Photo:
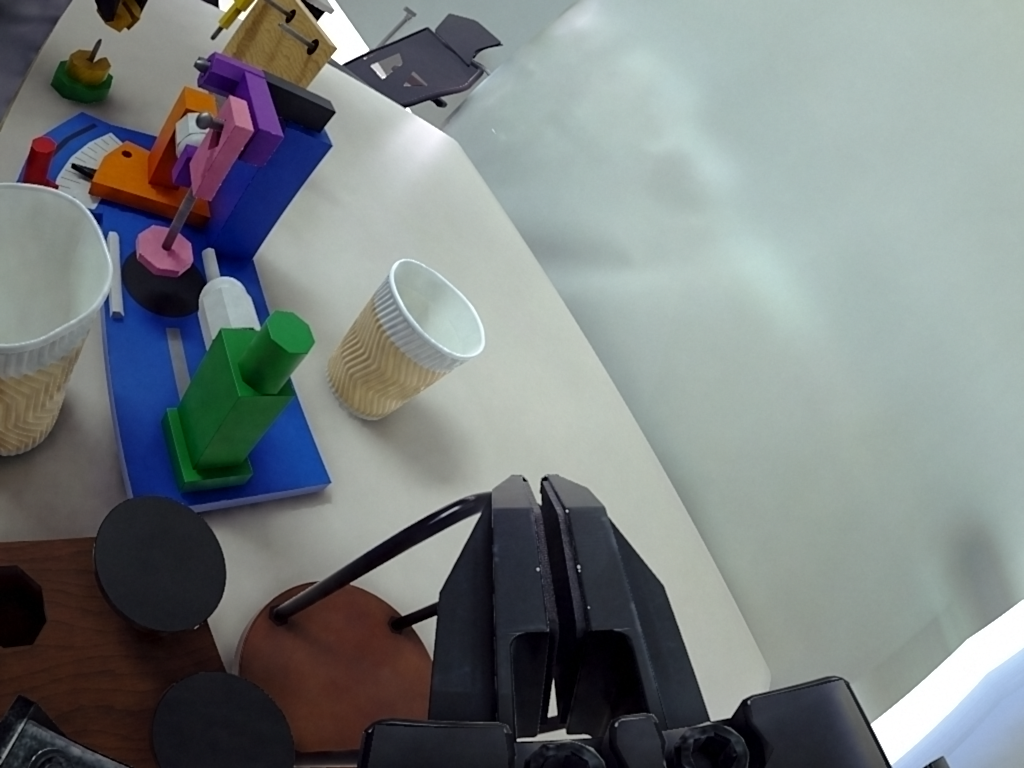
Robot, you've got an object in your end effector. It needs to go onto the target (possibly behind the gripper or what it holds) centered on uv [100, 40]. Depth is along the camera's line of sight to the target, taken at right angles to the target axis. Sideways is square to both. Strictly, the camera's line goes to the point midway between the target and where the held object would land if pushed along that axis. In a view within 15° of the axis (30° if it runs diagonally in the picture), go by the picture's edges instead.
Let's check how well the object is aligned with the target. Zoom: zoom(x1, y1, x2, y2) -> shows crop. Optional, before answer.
zoom(80, 0, 180, 100)
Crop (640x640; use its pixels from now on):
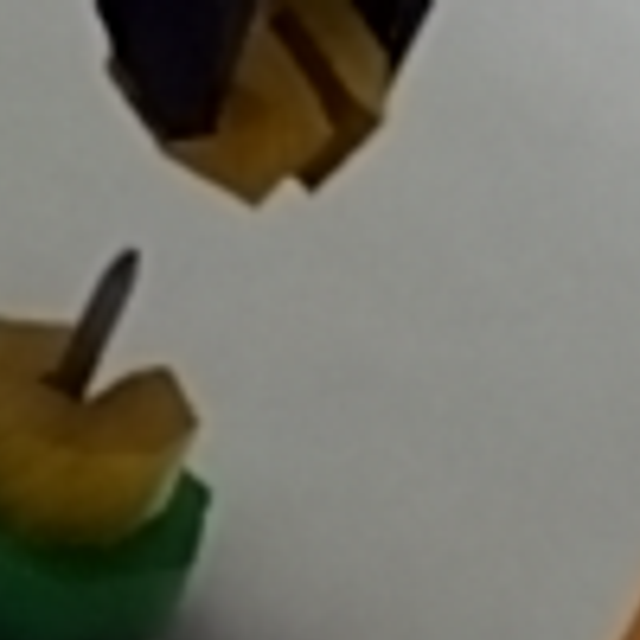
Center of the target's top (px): (128, 257)
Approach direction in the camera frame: [-0.71, 0.56, 0.43]
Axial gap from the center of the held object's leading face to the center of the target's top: 23.5 mm
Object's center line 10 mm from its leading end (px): (269, 42)
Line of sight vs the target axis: 68.2°

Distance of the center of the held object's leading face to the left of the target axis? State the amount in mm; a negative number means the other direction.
-1.0
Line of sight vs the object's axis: 64.4°
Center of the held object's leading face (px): (213, 100)
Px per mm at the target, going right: 7.2
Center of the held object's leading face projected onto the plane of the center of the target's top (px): (130, 270)

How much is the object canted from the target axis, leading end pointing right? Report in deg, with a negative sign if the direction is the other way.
-17.8
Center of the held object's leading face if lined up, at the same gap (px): (210, 88)
